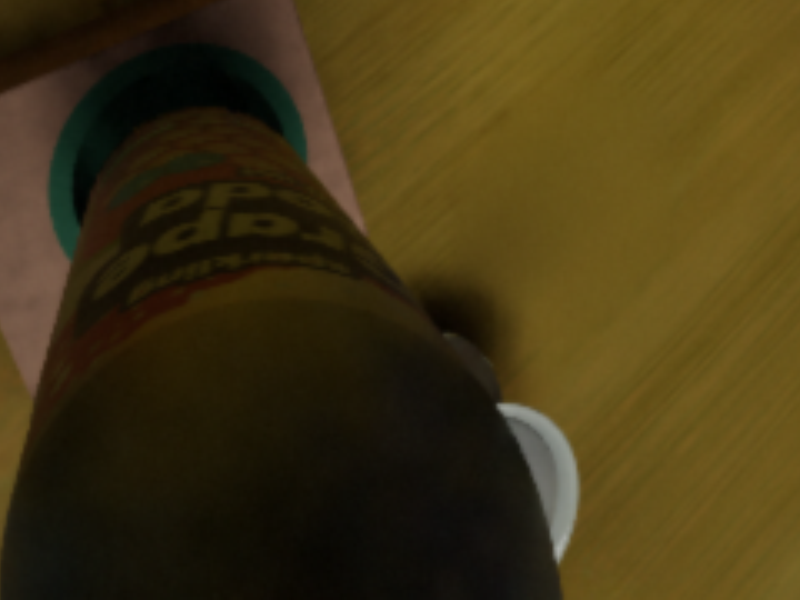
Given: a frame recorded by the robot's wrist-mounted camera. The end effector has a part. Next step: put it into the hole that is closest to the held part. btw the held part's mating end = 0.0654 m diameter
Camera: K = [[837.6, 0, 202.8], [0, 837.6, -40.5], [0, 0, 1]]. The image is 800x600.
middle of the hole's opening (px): [184, 176]
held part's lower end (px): [203, 222]
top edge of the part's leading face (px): [202, 105]
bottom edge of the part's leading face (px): [204, 338]
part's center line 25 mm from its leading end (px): [209, 253]
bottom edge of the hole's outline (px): [184, 283]
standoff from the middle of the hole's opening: 0.0199 m
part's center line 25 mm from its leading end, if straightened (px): [235, 262]
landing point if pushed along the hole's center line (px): [181, 195]

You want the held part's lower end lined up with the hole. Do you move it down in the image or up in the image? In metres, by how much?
up, 0.0059 m

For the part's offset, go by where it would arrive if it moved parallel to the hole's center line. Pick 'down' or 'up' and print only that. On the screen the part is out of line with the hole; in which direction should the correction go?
up

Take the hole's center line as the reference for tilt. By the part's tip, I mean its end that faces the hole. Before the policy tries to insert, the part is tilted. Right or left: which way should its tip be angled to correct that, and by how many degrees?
Left, 15.2 degrees

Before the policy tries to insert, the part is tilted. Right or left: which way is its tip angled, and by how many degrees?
Right, 15.2 degrees

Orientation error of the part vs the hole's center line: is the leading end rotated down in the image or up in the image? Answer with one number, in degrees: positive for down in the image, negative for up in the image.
6.7

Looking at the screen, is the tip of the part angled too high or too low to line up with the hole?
Too low
